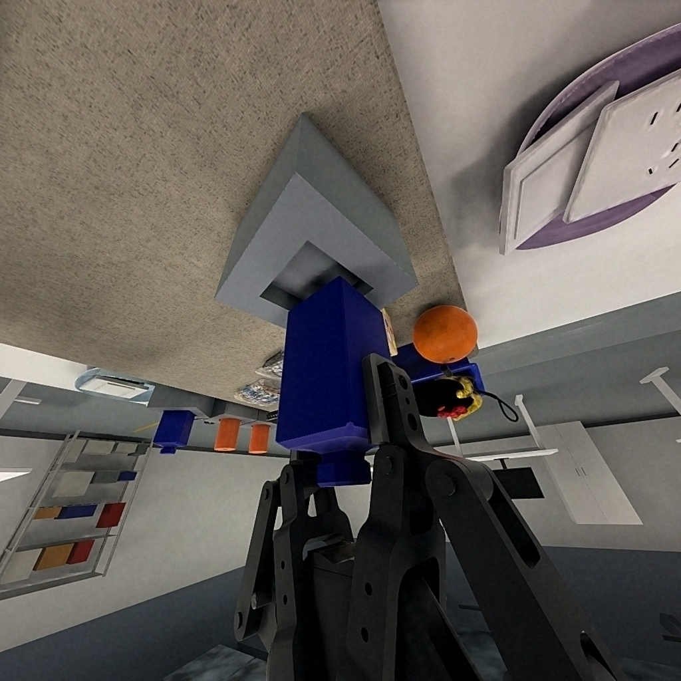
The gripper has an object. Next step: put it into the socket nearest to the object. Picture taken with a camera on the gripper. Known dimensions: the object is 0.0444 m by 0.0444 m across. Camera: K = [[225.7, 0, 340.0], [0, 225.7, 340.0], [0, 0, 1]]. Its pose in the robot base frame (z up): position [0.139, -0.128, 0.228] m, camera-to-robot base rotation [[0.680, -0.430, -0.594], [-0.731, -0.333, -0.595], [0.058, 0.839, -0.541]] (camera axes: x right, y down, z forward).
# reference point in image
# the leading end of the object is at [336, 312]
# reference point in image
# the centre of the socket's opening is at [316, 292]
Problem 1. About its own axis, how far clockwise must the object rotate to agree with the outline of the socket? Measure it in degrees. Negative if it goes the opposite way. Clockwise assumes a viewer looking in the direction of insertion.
-6
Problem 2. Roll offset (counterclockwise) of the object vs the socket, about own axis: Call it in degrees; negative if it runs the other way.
-6
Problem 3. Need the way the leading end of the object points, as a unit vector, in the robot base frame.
[0.00, -0.01, -1.00]
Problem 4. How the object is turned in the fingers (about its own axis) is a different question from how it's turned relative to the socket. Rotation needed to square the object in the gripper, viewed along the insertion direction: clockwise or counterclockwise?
Counterclockwise
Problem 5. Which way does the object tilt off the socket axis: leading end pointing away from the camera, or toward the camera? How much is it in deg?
0°
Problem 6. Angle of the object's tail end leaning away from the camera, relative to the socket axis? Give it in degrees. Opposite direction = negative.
0
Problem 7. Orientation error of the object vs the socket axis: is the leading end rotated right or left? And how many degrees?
0°
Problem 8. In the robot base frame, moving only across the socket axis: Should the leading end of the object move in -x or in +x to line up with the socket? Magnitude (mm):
+x, 3 mm
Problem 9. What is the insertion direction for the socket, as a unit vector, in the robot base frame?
[0.00, 0.00, -1.00]
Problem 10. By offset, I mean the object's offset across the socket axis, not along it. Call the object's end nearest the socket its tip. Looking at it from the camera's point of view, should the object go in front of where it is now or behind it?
front
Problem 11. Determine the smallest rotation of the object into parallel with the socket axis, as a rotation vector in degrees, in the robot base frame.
[1, 0, 0]
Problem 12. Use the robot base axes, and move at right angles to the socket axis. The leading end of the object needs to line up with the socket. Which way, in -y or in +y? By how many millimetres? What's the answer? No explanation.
+y, 18 mm
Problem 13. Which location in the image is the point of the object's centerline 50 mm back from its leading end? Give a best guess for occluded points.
[339, 384]
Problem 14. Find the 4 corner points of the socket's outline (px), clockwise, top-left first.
[307, 239], [374, 288], [322, 326], [258, 296]
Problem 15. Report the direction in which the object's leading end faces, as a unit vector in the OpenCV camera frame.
[-0.05, -0.84, 0.55]
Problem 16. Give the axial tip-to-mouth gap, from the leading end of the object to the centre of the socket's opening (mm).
4 mm
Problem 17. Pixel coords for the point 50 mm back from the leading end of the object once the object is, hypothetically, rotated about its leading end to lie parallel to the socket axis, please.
[340, 384]
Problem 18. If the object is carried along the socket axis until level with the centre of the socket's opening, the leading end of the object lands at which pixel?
[335, 307]
